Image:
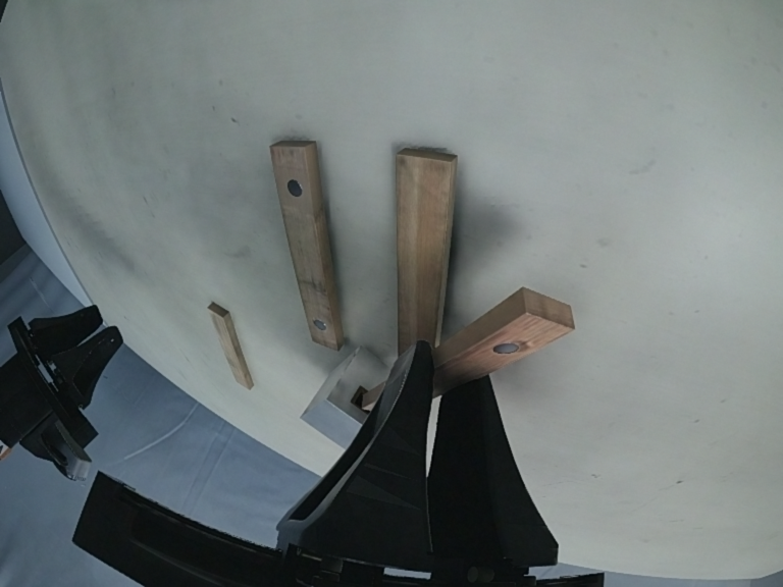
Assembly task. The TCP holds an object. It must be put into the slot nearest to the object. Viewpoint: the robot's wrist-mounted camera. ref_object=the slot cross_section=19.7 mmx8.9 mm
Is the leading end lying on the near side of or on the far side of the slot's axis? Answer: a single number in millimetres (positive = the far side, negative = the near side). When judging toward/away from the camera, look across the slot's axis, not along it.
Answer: 0

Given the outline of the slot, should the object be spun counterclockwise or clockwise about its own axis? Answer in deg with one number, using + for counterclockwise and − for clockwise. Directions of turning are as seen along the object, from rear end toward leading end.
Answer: -25

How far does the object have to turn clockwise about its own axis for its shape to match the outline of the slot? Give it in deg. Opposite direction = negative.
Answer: 25

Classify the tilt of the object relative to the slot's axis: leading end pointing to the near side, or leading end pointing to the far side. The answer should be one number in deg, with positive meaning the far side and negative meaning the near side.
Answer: 5

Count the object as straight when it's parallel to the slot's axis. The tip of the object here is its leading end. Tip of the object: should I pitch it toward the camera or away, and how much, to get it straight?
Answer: Toward, 5°

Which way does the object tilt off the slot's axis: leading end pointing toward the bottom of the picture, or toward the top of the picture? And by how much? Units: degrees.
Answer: 0 degrees
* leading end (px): [379, 404]
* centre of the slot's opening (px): [374, 407]
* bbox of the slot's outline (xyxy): [354, 389, 393, 425]
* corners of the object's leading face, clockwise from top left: [362, 394], [396, 400], [395, 414], [361, 408]
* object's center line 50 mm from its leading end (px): [430, 378]
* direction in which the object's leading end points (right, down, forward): [-0.40, 0.46, 0.79]
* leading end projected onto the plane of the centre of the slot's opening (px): [374, 407]
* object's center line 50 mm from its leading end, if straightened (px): [439, 373]
